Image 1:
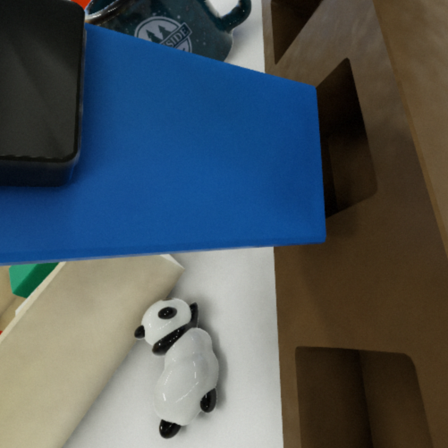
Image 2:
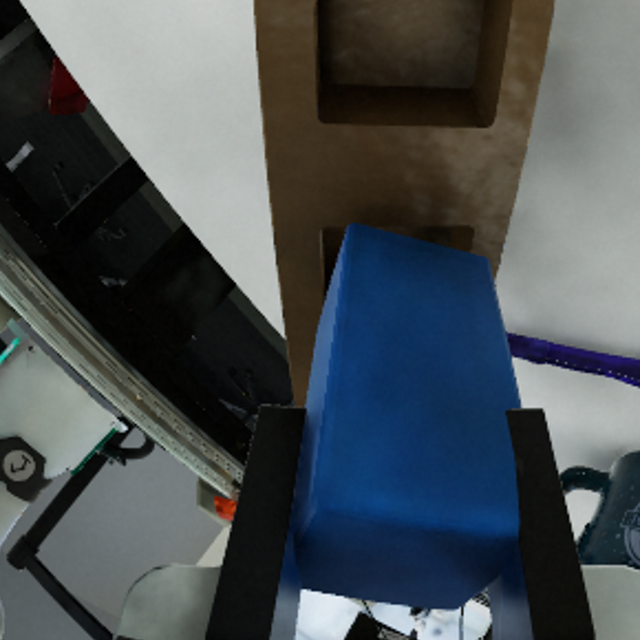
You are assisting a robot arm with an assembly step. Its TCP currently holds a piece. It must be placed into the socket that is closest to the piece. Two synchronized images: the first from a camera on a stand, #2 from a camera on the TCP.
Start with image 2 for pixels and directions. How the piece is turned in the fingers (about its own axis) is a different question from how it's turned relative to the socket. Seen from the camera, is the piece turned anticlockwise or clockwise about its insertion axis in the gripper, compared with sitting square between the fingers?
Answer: Clockwise
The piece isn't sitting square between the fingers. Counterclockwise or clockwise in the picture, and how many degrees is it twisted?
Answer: Clockwise, 15°
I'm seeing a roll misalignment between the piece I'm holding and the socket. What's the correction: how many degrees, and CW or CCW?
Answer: 14° CCW
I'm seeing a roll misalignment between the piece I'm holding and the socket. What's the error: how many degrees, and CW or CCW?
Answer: 14° CW
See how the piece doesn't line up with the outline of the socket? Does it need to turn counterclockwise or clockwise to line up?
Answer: counterclockwise
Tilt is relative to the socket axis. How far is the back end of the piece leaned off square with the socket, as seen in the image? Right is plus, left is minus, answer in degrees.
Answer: -4°
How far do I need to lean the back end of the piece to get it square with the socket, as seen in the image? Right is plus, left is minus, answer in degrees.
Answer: 4°
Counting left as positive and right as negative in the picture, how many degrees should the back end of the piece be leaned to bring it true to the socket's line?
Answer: -4°
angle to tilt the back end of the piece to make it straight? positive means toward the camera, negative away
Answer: -8°
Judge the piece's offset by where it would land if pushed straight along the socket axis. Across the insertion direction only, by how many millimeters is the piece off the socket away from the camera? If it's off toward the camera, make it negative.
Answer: -7.5 mm
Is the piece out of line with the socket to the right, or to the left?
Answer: right
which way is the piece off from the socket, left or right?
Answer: right
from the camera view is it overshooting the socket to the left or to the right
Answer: to the right
